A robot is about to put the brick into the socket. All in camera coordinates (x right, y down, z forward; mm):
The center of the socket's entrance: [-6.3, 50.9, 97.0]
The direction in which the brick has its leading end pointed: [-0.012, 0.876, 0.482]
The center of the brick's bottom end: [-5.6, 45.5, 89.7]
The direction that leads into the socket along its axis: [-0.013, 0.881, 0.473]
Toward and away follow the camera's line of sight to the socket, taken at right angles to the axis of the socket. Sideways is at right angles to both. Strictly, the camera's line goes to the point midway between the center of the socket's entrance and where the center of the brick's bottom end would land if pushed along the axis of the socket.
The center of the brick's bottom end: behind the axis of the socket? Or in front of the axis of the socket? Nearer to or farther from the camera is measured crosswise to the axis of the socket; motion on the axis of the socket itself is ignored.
in front

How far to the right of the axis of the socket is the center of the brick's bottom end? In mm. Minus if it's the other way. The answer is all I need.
+0.3

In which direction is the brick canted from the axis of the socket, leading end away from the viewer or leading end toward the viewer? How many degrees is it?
away, 0.5 degrees

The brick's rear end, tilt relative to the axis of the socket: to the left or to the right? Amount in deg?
left, 0.1 degrees
